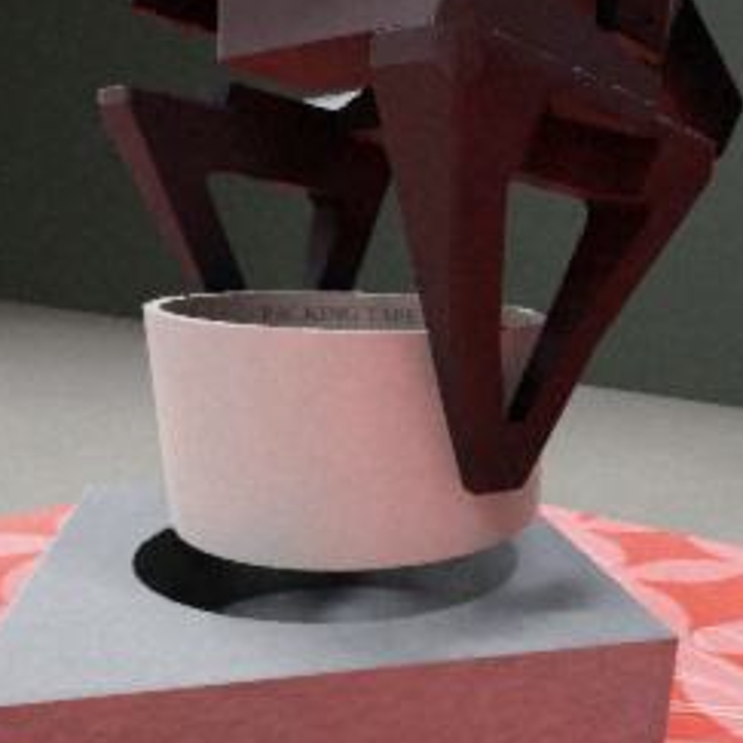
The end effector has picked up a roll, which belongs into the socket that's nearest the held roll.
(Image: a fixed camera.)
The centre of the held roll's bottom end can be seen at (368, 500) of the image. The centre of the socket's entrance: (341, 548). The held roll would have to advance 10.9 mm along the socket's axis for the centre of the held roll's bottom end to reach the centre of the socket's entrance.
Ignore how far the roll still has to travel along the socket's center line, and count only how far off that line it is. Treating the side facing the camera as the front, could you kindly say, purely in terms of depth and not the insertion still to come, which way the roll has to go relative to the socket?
Toward the front
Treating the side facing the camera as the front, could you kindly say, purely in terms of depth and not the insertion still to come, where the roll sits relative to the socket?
Behind it
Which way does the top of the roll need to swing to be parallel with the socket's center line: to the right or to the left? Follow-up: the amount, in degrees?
4° right
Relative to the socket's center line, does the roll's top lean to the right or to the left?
left
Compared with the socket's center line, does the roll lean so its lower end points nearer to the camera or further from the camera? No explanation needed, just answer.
further
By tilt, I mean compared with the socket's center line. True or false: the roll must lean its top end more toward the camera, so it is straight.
False
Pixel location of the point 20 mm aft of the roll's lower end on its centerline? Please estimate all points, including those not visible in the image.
(364, 419)
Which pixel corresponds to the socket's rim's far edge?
(344, 499)
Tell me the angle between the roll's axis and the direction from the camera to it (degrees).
71
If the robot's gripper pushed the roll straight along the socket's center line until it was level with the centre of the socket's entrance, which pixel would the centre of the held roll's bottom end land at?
(367, 543)
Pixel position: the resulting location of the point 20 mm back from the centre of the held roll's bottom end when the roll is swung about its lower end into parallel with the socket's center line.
(370, 418)
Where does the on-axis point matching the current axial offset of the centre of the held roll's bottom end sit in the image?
(341, 504)
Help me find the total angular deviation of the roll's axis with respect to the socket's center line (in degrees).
5
